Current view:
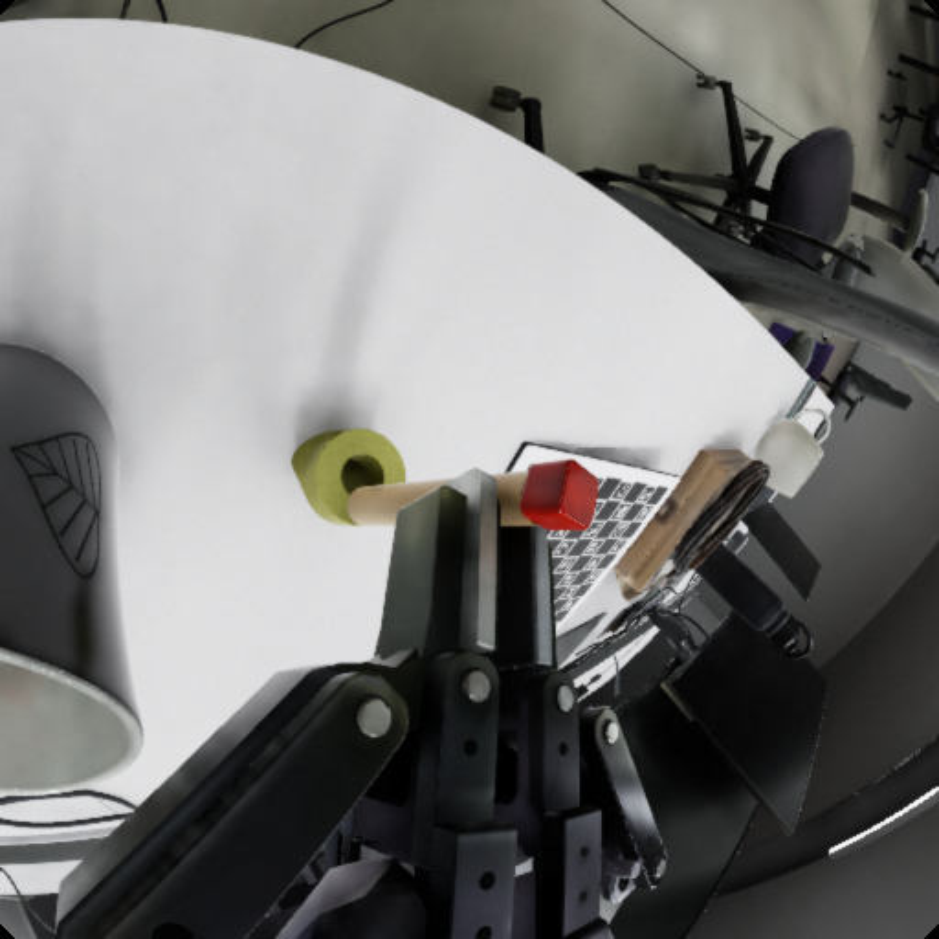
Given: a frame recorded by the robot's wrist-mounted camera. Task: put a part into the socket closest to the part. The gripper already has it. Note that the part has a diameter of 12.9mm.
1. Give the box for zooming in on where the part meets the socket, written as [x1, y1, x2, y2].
[260, 430, 460, 630]
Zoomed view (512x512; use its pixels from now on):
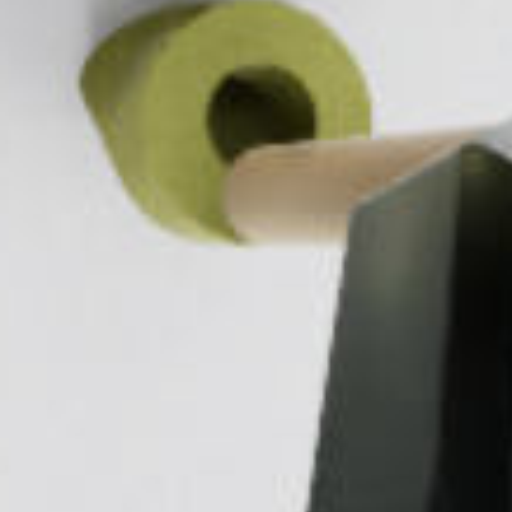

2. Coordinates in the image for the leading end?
(268, 196)

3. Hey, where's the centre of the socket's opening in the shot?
(263, 120)

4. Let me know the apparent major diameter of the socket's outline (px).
119 px

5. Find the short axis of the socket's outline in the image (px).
110 px

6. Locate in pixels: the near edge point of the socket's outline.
(207, 129)

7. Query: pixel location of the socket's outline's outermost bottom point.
(273, 179)

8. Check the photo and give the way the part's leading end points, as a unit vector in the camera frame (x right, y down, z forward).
[-0.65, 0.09, 0.76]

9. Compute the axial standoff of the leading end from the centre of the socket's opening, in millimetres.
8.4 mm

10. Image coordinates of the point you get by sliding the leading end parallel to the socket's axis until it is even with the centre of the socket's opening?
(245, 198)

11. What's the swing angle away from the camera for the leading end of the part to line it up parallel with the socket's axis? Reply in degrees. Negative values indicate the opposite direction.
+5

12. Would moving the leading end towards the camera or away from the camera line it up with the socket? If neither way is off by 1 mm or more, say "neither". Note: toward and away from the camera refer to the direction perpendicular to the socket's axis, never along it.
Away

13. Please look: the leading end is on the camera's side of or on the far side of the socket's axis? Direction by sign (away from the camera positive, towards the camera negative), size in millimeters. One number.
-4.4

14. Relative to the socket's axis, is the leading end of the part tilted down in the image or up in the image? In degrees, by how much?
Up, 1°

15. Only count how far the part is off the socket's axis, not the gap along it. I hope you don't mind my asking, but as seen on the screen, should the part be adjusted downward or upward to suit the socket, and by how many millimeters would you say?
Upward, 10.0 mm

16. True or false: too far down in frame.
True

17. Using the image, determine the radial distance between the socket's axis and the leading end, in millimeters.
10.9 mm
